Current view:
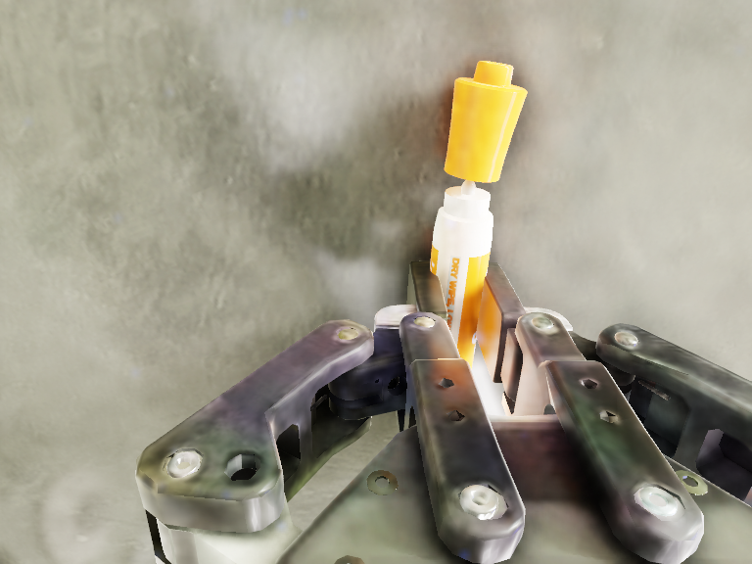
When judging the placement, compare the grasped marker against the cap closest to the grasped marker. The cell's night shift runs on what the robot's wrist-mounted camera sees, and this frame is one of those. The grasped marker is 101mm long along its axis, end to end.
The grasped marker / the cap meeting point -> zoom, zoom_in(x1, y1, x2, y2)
zoom_in(370, 130, 560, 320)
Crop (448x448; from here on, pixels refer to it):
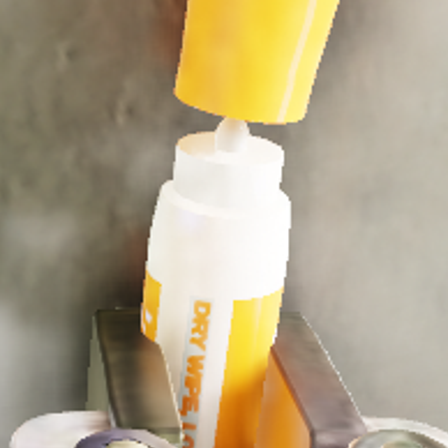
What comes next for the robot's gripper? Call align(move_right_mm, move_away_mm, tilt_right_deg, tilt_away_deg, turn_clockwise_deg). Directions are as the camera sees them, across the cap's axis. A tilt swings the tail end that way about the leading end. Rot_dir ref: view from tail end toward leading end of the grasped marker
align(0.2, 0.4, -5, -2, 0)
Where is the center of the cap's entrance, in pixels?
[239, 103]
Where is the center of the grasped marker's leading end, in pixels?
[234, 116]
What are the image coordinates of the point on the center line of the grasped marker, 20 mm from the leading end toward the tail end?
[214, 271]
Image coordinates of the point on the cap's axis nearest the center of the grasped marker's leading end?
[236, 116]
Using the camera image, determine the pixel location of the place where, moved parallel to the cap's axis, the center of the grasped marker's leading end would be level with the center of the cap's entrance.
[237, 103]
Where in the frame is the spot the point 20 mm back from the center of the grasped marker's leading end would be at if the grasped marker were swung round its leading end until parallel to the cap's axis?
[200, 271]
